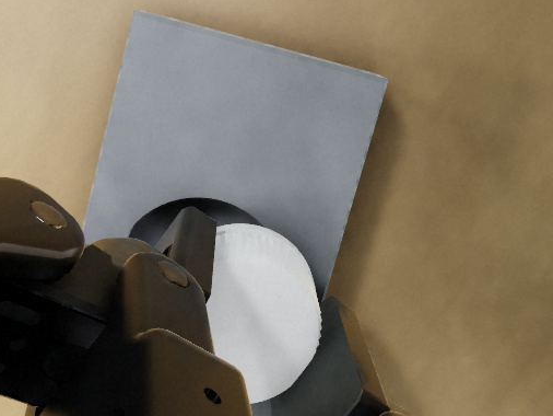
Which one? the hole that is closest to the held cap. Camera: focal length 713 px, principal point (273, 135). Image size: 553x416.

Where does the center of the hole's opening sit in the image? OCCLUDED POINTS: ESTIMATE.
(199, 282)

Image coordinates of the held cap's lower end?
(239, 296)

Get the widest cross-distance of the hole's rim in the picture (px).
174 px

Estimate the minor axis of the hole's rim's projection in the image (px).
166 px

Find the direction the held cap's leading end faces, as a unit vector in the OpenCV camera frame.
[-0.06, -0.18, 0.98]

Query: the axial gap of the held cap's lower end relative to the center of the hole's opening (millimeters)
2 mm

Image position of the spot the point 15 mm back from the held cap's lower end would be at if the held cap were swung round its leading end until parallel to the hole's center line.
(234, 325)

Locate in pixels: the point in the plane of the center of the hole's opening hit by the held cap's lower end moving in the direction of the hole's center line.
(239, 292)

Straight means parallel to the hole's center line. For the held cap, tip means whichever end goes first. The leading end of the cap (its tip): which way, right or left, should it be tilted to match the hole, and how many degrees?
Right, 5°

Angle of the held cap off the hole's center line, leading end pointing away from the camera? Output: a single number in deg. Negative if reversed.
-1
